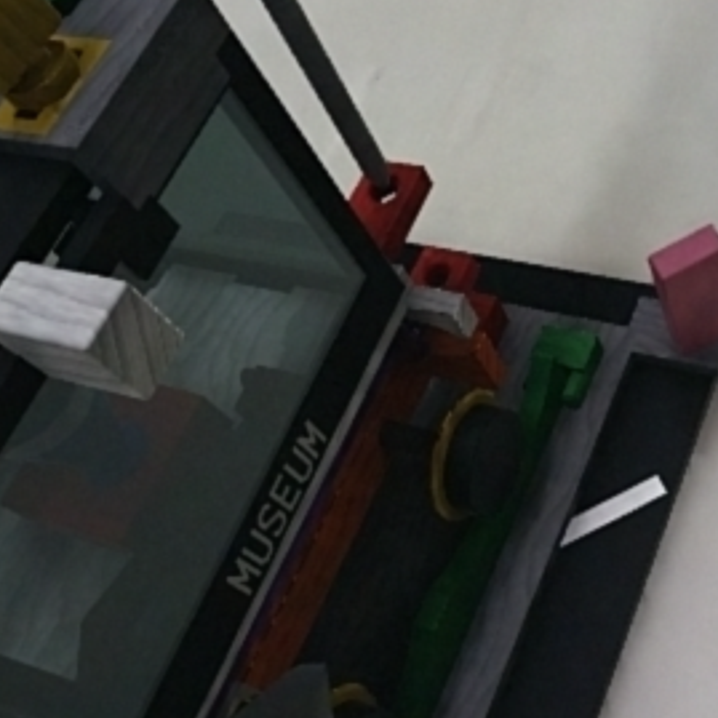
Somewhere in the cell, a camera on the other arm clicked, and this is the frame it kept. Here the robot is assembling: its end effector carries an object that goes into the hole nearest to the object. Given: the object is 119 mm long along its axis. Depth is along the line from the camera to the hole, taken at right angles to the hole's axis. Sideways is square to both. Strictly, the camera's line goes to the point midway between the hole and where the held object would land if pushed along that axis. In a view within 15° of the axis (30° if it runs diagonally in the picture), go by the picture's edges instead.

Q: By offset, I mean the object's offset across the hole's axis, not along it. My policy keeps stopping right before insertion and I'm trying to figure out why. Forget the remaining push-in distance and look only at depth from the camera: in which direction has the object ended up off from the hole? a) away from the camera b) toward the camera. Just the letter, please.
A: b
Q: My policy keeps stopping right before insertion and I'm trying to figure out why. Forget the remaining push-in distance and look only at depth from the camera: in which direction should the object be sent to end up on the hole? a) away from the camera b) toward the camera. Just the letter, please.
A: a
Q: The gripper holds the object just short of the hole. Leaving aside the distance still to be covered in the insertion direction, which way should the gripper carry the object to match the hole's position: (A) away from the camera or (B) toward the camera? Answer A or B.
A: A
